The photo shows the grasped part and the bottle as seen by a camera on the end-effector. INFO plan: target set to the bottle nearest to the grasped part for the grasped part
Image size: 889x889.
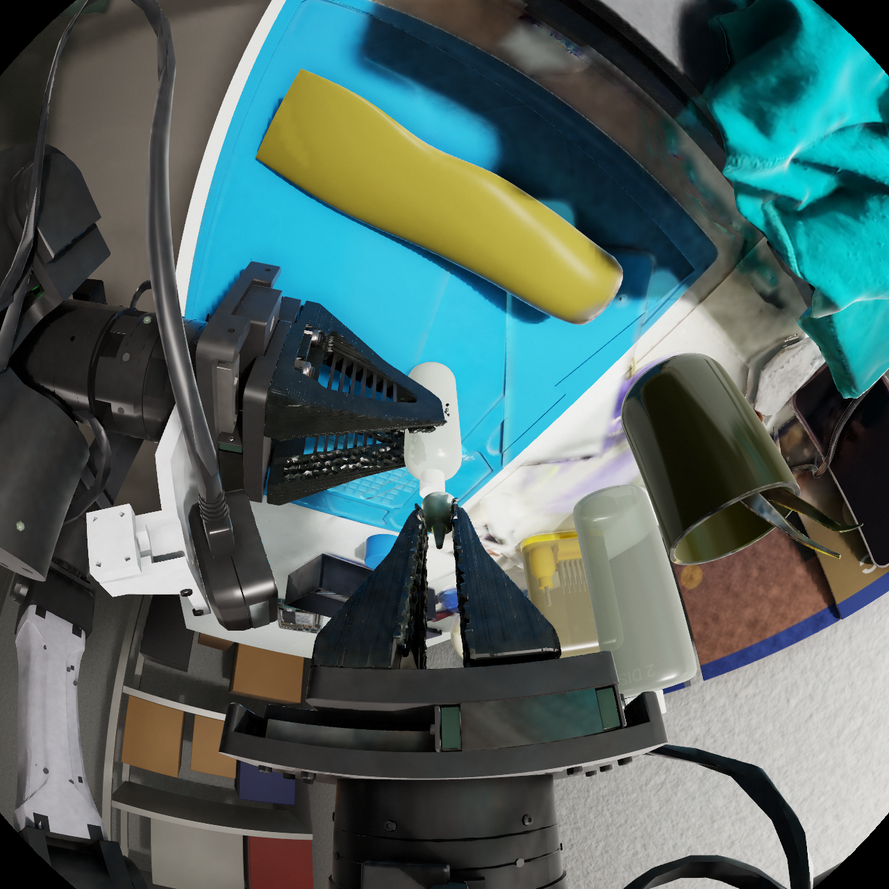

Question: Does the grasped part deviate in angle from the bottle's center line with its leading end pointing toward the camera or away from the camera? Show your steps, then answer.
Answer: If it were straight, the grasped part would be seen about 57° from end-on
It's seen about 43° from end-on
Its rear end leans 57 - 43 = 14° toward the camera, so its leading end points away from the camera
Answer: Away

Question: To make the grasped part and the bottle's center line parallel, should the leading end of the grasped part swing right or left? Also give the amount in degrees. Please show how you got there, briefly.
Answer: Leading end at (439, 504)
20 mm back along its center line: (439, 539)
If it were straight, that would be at (440, 546)
The difference has a component of 0.8 px left
At about 2.58 px/mm, that's 0.8 / 2.58 = 0.3 mm
Its rear end leans asin(0.3 / 20) = 1° that way, so its leading end points right
Answer: Left, 1°

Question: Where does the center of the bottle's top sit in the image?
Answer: (432, 493)

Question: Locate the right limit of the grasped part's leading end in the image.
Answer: (457, 504)

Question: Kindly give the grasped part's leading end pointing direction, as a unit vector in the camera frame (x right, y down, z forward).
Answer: [-0.02, -0.56, 0.83]

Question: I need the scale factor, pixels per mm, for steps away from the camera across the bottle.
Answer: 1.3

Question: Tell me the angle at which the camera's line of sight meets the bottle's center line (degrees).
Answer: 56°

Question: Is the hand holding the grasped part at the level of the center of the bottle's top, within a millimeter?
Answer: No

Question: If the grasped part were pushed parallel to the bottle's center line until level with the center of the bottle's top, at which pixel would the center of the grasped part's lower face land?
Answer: (438, 494)

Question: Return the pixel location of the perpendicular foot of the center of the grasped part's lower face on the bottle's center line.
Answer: (432, 503)
